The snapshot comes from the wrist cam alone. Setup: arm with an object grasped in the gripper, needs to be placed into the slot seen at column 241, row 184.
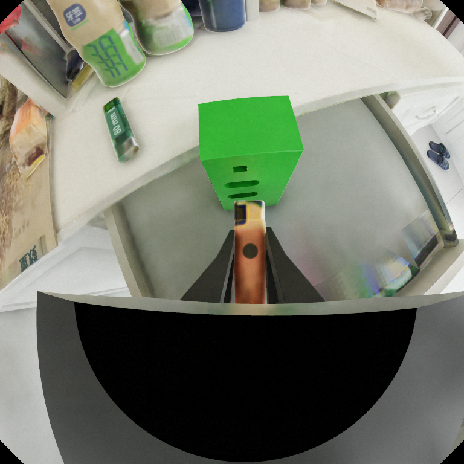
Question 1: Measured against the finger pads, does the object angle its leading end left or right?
left
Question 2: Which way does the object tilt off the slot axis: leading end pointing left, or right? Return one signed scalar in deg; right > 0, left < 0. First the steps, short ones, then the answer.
Leading end at [249, 201]
50 mm back along its center line: [250, 270]
If it were straight, that would be at [256, 269]
The difference has a component of 5.9 px left
At about 1.4 px/mm, that's 5.9 / 1.4 = 4.2 mm
Its rear end leans asin(4.2 / 50) = 5° that way, so its leading end points right
So: +5
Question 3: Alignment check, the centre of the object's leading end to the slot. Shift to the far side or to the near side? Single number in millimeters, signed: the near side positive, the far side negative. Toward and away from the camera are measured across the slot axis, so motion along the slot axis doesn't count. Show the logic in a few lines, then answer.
Leading end at [249, 201], slot at [241, 184]
Gap along the axis ≈ 9.4 mm
Pushed straight in, it lands at [247, 189]
Its miss has a component of 5.7 px to the far side
Scale that way ≈ 0.46 px/mm
Offset = 5.7 / 0.46 = 12.4 mm
So: +12.4
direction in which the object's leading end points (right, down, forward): [-0.01, -0.99, 0.11]
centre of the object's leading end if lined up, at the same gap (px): [243, 197]
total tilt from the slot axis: 5°
